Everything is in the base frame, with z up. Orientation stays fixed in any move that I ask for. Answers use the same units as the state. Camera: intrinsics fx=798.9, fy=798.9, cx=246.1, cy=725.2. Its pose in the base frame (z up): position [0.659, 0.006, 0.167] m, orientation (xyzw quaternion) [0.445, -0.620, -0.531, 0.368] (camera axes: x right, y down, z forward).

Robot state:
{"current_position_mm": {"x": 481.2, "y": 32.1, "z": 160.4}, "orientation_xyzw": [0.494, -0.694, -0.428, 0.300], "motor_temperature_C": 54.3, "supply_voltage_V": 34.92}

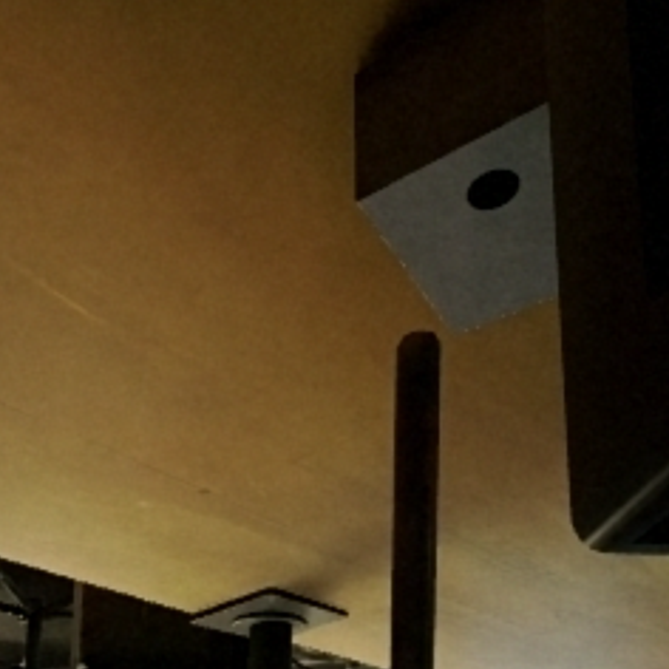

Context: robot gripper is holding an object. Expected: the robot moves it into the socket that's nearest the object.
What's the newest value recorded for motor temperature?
54.3 C
